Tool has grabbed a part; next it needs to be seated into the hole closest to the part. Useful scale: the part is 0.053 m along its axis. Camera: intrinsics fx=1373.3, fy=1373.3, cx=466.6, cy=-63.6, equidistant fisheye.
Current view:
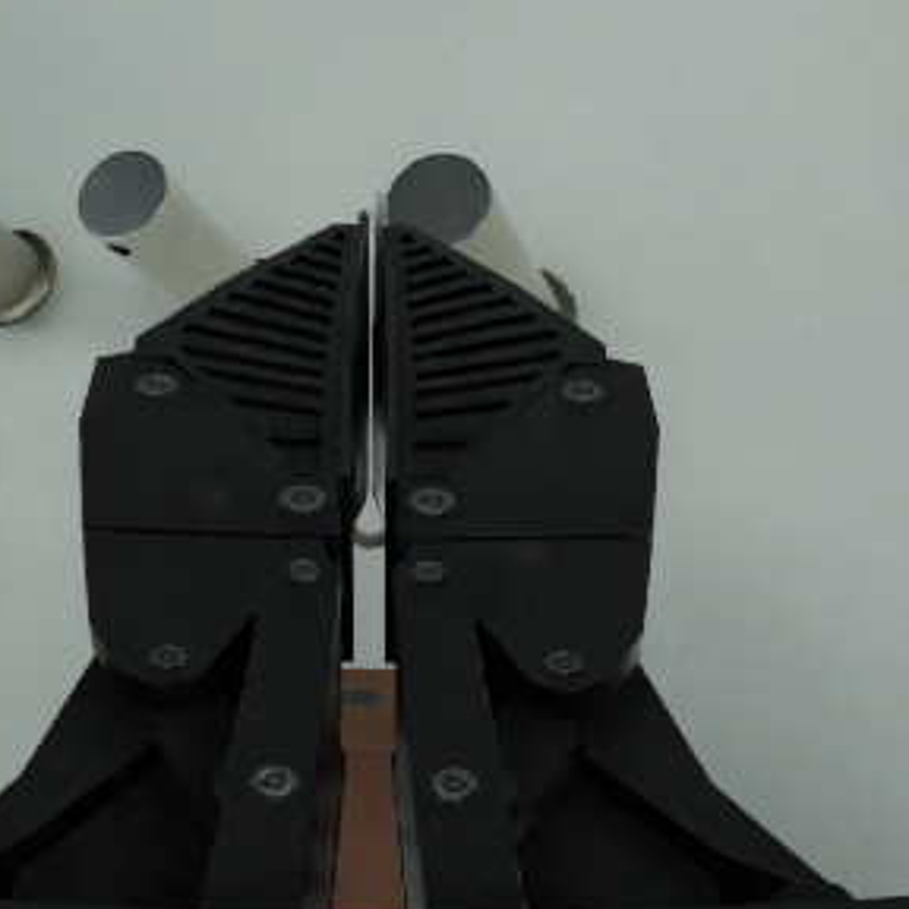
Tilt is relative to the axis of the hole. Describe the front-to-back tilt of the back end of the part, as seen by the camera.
Leaning away from the camera
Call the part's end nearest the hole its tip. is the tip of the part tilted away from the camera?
no
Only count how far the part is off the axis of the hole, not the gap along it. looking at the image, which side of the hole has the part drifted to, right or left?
right
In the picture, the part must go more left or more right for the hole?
More left
